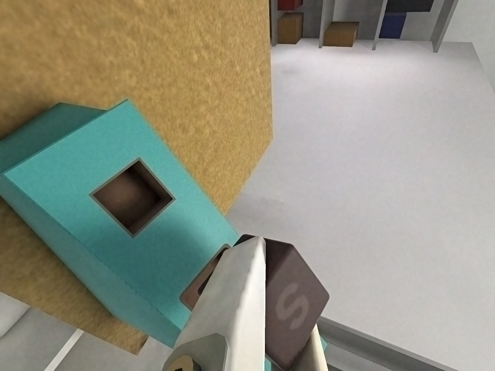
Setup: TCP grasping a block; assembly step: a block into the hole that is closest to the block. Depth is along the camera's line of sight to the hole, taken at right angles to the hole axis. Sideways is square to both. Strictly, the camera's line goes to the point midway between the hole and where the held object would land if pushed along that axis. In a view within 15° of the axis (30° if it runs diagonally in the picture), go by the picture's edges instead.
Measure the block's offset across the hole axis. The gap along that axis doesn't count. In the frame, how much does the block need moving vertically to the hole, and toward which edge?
7 mm, toward the bottom edge
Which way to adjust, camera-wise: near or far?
Far.
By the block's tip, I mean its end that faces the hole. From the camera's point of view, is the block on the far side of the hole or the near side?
The near side
